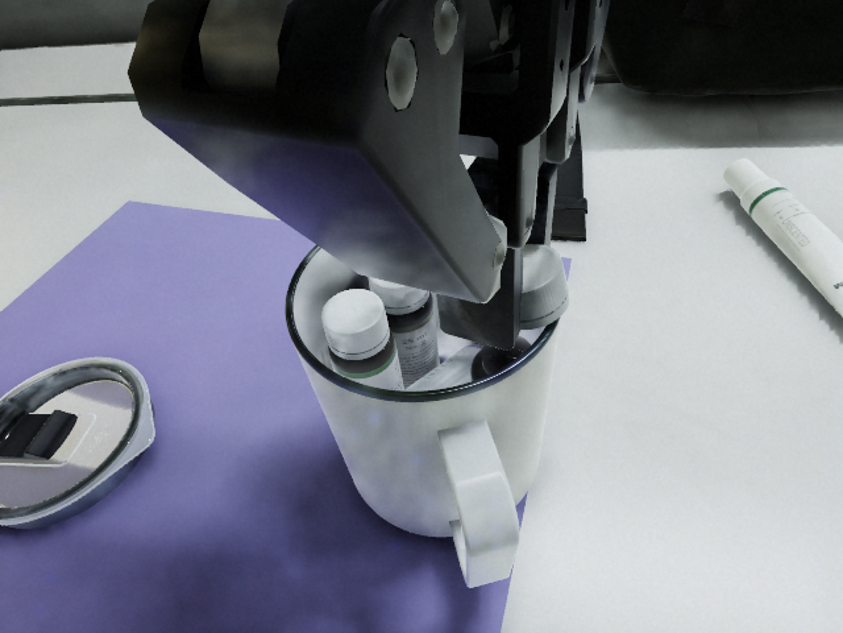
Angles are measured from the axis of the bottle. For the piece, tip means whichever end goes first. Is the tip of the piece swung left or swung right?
It's swung right.

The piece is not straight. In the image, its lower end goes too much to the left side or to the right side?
right

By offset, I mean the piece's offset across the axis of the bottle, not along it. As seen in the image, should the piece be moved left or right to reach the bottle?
Left

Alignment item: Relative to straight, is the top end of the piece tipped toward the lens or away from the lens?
The top end is tipped 3° away from the lens.
